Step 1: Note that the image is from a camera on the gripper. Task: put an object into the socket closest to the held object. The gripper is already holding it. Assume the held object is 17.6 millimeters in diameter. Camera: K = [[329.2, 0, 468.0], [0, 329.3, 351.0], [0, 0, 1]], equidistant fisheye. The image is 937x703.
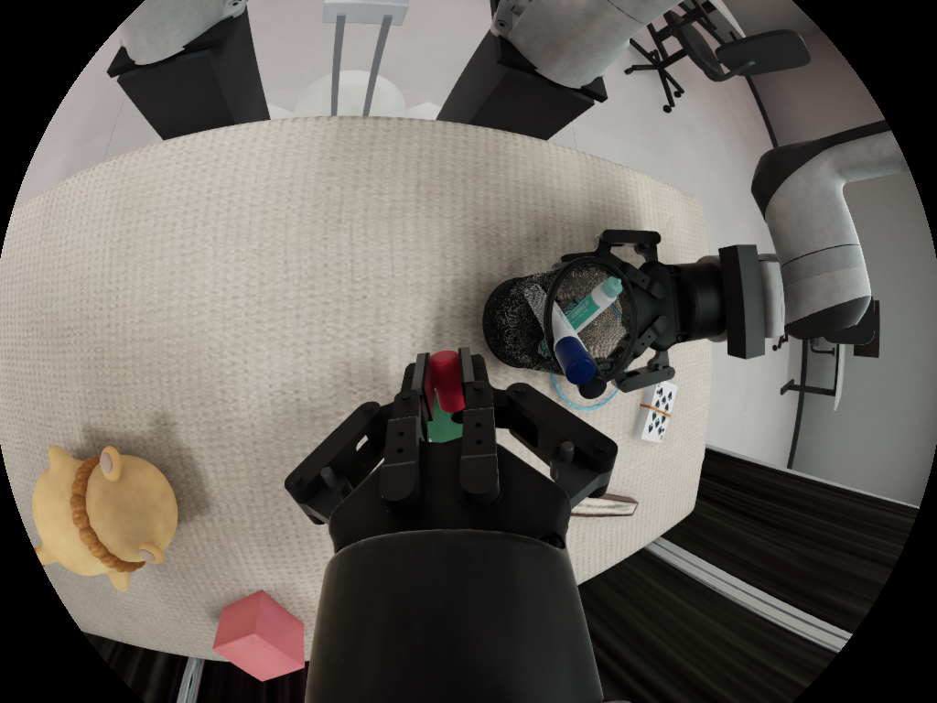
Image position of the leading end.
(453, 405)

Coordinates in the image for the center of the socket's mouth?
(461, 410)

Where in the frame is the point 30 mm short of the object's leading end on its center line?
(445, 362)

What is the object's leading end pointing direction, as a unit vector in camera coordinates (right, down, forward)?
[0.14, 0.89, 0.43]

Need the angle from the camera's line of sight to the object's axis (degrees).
56.0°

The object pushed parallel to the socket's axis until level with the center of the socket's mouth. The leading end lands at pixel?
(455, 412)

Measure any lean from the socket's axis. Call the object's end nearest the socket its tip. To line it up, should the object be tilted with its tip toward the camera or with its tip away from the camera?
Tilt it 35.1° with its tip away from the camera.
